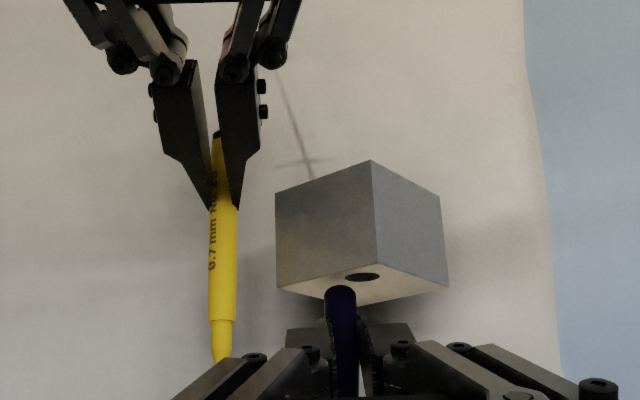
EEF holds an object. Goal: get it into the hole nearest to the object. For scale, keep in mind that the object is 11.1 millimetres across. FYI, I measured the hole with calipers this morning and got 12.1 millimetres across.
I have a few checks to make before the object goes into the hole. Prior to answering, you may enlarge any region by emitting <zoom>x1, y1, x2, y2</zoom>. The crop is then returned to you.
<zoom>260, 240, 420, 400</zoom>
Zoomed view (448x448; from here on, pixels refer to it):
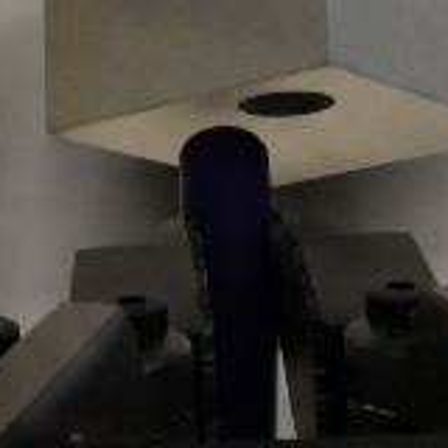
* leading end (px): (223, 151)
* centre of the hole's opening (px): (286, 104)
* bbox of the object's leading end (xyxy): [178, 123, 267, 178]
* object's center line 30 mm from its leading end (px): (236, 364)
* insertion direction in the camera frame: [-0.04, -0.93, 0.37]
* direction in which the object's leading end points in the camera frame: [-0.03, -0.70, 0.71]
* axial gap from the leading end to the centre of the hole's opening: 4.9 mm
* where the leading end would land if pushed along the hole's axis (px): (220, 113)
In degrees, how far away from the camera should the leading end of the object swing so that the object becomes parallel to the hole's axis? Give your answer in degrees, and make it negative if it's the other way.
-24
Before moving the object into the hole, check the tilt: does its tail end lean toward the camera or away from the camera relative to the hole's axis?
toward
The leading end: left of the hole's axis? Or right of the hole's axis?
left
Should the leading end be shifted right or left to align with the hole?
right
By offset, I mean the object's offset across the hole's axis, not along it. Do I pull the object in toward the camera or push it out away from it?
Pull it in toward the camera, 2.5 mm.
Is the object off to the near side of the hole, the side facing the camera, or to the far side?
far
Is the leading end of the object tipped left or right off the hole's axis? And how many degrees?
left, 1°
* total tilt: 24°
